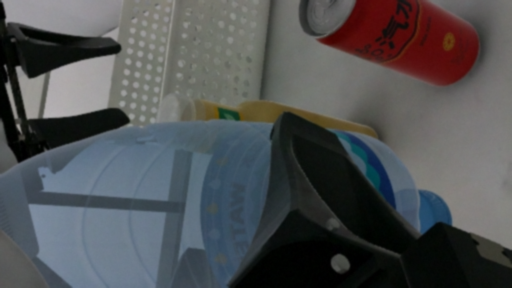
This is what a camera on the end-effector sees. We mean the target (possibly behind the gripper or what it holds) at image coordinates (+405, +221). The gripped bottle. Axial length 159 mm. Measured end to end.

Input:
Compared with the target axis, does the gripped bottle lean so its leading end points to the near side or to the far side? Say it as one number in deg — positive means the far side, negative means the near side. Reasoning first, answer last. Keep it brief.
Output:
Leading end at (362, 208)
50 mm back along its center line: (275, 214)
If it were straight, that would be at (270, 198)
The difference has a component of 5.7 px to the near side
At about 1.72 px/mm, that's 5.7 / 1.72 = 3.3 mm
Its tail end leans asin(3.3 / 50) = 4° that way, so its leading end points to the far side
=> 4
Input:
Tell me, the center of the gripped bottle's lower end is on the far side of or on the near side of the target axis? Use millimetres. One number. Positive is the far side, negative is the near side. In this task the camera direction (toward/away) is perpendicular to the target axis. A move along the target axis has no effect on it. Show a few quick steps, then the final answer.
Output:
Leading end at (362, 208), target at (405, 221)
Gap along the axis ≈ 32.8 mm
Pushed straight on, it lands at (410, 213)
Its miss has a component of 4.2 px to the near side
Scale that way ≈ 1.82 px/mm
Offset = 4.2 / 1.82 = 2.3 mm
=> -2.3
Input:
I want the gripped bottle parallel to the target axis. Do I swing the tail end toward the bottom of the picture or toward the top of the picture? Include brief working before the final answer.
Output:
Leading end at (362, 208)
50 mm back along its center line: (275, 214)
If it were straight, that would be at (270, 198)
The difference has a component of 16.2 px toward the bottom of the picture
At about 2.79 px/mm, that's 16.2 / 2.79 = 5.8 mm
Its tail end leans asin(5.8 / 50) = 7° that way, so its leading end points toward the top of the picture
=> Up
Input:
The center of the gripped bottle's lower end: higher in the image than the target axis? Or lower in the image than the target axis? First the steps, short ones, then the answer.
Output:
Leading end at (362, 208), target at (405, 221)
Gap along the axis ≈ 32.8 mm
Pushed straight on, it lands at (410, 213)
Its miss has a component of 7.7 px toward the top of the picture
Scale that way ≈ 2.16 px/mm
Offset = 7.7 / 2.16 = 3.6 mm
=> Higher
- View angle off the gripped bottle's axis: 38°
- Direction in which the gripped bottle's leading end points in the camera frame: [0.77, 0.04, 0.64]
